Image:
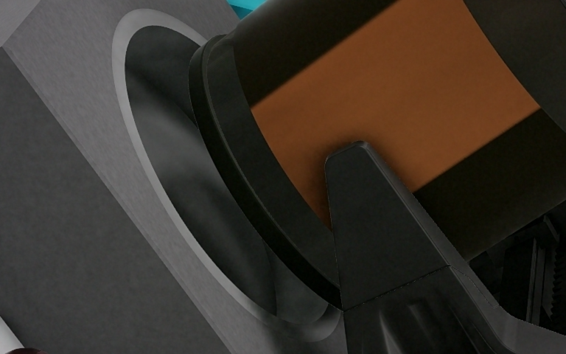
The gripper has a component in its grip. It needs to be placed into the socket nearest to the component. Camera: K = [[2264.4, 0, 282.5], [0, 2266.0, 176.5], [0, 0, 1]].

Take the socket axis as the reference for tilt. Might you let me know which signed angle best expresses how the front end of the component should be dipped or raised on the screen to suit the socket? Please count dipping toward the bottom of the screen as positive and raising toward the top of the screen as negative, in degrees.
-4°
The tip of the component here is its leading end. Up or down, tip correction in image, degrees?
Up 4°
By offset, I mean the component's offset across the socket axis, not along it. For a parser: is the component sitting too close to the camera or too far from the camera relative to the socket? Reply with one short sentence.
It is too far from the camera.
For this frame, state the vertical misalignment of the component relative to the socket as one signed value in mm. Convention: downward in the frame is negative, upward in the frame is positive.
-10 mm
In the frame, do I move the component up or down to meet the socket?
up
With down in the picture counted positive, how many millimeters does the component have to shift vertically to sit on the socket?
-10 mm
